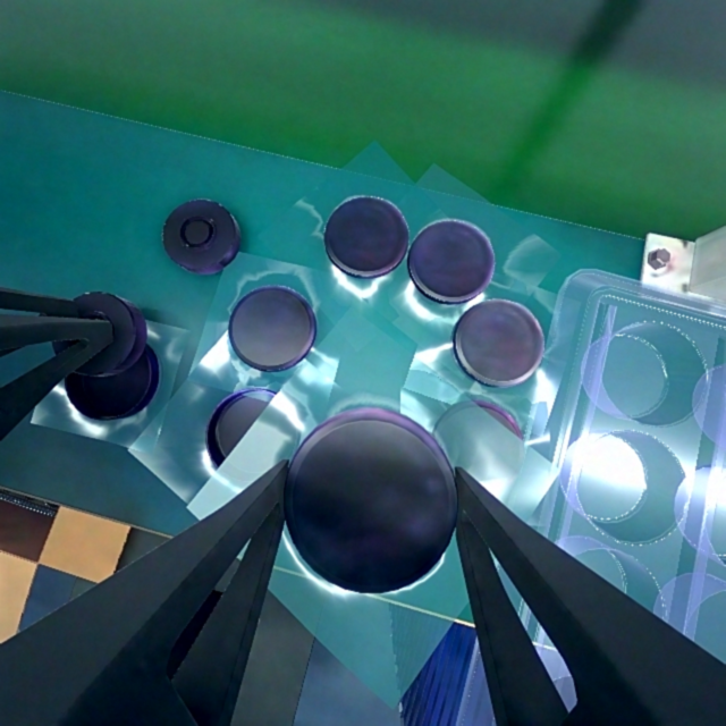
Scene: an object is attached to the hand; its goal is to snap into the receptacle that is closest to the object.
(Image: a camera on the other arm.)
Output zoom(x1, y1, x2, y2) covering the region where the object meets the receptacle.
zoom(0, 230, 280, 510)
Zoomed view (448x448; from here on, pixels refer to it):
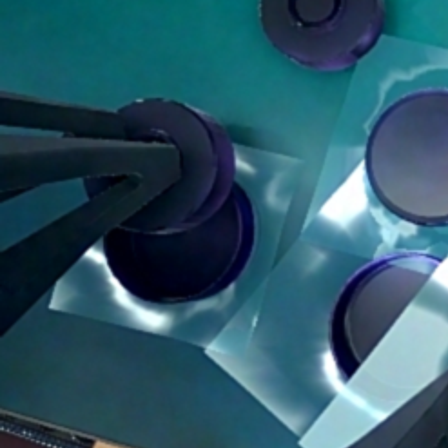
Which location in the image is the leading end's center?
x=175, y=169
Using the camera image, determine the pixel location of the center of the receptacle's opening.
x=172, y=232
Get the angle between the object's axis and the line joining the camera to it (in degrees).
45
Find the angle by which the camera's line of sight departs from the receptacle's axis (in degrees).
44
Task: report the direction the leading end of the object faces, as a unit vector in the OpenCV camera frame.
[0.01, 0.08, 1.00]
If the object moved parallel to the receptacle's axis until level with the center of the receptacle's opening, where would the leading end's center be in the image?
x=190, y=172
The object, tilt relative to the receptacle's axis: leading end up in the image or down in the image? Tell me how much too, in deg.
1° up
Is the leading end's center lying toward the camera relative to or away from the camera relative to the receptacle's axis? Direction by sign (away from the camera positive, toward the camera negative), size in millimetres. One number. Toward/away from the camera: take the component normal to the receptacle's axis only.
-2.0
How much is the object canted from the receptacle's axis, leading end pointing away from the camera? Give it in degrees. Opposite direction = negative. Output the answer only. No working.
0
